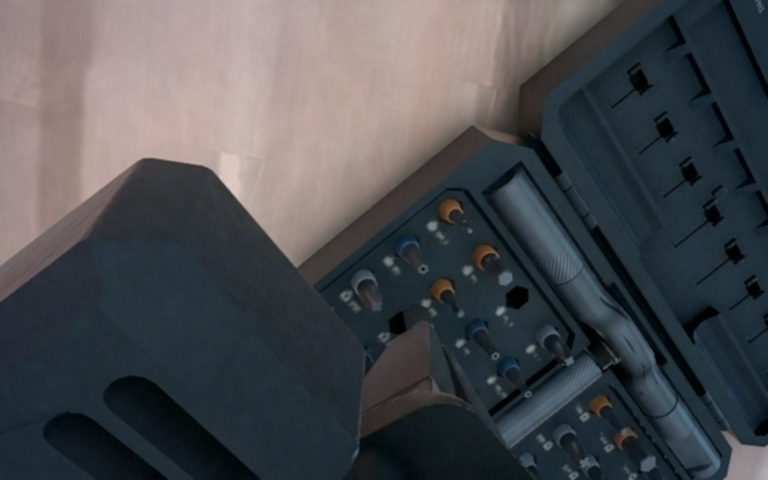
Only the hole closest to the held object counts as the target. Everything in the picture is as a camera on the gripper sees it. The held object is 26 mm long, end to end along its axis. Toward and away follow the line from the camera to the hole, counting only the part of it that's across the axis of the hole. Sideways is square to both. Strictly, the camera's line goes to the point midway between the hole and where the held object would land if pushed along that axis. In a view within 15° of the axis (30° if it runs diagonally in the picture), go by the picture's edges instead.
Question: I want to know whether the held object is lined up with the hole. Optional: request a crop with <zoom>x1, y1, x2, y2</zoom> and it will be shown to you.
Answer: <zoom>350, 230, 480, 360</zoom>
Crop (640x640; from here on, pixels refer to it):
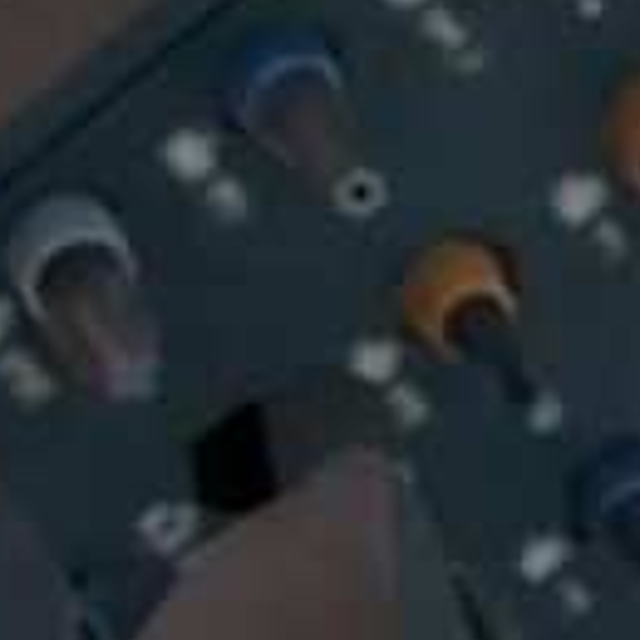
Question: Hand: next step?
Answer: Tilt the held object's rear end 7 deg right, pivoting on its leading end. Move the held object 5 mm left and 7 mm to the far side. Then push it straight in.
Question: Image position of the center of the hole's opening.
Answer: (253,460)
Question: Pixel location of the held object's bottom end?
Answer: (320,412)
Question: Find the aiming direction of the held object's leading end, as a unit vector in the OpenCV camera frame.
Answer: [-0.15, -0.42, 0.89]
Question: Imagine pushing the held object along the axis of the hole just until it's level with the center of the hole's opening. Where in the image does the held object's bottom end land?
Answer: (264,323)
